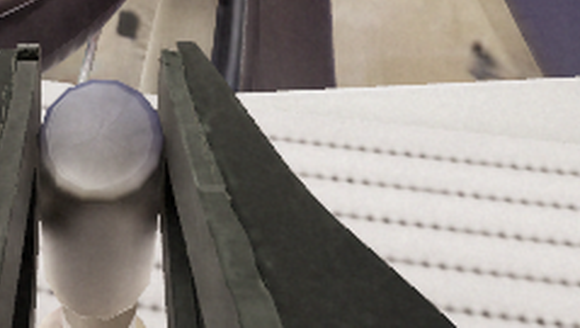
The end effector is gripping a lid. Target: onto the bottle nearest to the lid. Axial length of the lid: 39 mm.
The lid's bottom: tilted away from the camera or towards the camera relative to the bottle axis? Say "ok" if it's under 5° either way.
ok
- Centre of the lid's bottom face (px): x=98, y=257
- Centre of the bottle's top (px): x=99, y=296
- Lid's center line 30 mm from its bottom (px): x=100, y=167
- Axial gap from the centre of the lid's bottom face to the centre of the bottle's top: 14.0 mm
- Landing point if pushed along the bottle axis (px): x=98, y=294
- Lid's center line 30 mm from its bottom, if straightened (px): x=98, y=152
